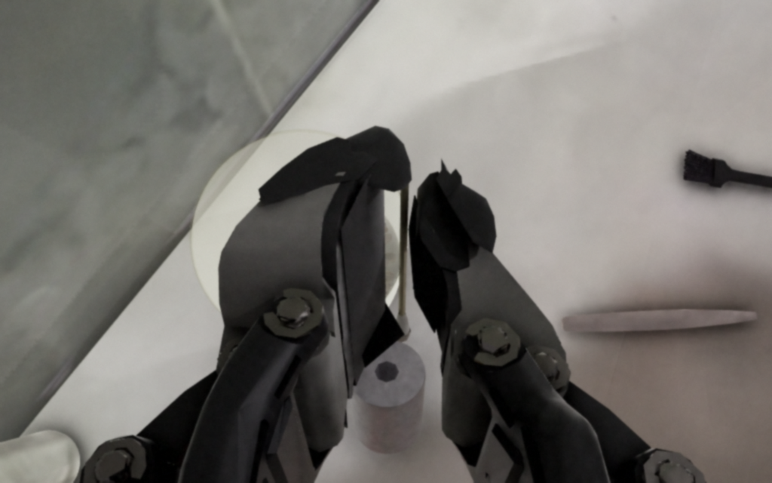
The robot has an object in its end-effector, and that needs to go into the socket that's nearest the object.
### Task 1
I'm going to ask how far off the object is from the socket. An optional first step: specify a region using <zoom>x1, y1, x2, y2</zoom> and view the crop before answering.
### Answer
<zoom>350, 240, 540, 430</zoom>
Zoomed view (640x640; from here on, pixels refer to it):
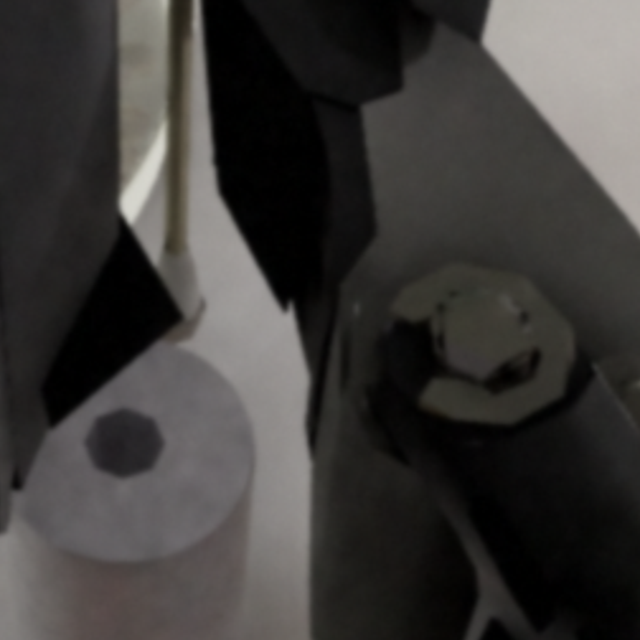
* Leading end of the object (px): (173, 332)
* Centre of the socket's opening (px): (124, 442)
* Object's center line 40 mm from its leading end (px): (180, 33)
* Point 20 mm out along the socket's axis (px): (122, 334)
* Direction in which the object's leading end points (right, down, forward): [0.01, 0.72, 0.70]
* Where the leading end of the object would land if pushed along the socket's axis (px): (171, 484)
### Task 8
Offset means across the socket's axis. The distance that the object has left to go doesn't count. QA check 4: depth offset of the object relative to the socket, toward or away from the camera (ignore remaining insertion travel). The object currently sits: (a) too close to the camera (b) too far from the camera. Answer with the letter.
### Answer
a
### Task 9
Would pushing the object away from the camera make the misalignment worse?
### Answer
No
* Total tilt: 1°
